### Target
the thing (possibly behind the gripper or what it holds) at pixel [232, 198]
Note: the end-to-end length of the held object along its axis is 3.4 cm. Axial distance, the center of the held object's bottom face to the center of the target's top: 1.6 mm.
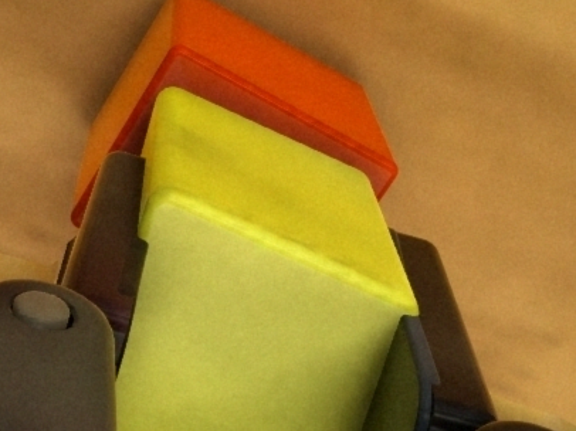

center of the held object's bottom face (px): [235, 231]
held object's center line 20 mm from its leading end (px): [240, 307]
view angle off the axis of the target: 24°
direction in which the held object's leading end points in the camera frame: [0.07, -0.27, 0.96]
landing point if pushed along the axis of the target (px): [234, 225]
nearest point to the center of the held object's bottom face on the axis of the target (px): [233, 204]
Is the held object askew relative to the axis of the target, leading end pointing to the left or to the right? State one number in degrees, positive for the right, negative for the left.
0
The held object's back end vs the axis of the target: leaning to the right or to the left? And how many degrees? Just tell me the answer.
0°
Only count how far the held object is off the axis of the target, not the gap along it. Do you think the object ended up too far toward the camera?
No
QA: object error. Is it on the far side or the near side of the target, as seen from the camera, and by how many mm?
Far side, 3.7 mm
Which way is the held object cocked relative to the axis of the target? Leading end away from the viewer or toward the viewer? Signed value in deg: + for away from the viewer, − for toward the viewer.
1
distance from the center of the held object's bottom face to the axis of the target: 0.0037 m
